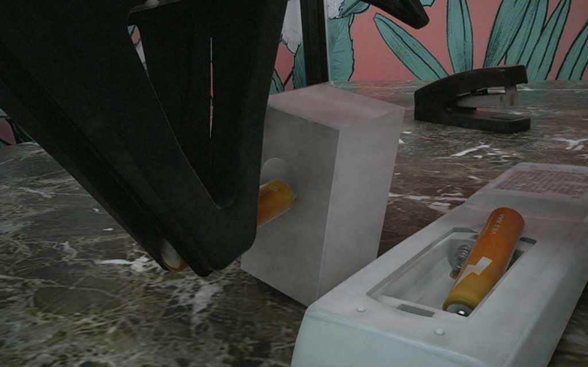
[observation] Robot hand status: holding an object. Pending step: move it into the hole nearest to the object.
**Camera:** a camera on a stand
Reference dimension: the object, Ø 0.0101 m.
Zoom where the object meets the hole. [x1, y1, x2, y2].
[230, 120, 350, 240]
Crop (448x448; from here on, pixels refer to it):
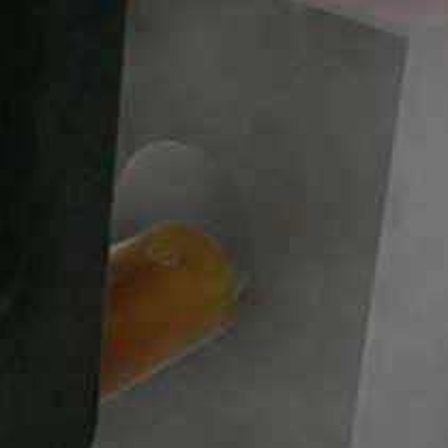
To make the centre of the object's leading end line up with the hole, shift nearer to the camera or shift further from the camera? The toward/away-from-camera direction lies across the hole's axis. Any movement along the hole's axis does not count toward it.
Further
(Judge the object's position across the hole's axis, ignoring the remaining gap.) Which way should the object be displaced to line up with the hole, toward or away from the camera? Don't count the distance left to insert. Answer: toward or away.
away
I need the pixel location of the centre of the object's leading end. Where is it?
x=198, y=275
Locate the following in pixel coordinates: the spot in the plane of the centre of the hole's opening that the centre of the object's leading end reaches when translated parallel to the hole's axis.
x=213, y=268
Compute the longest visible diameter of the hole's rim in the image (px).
180 px
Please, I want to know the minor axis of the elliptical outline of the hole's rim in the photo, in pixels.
129 px
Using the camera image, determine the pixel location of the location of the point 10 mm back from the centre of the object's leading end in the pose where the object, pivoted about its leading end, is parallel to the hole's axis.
x=114, y=311
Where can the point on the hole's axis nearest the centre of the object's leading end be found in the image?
x=167, y=234
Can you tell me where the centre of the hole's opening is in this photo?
x=182, y=228
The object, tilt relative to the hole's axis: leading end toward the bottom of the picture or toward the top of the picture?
Up
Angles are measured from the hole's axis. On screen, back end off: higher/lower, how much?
Lower, 3°
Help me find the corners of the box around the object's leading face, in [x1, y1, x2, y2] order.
[151, 216, 247, 332]
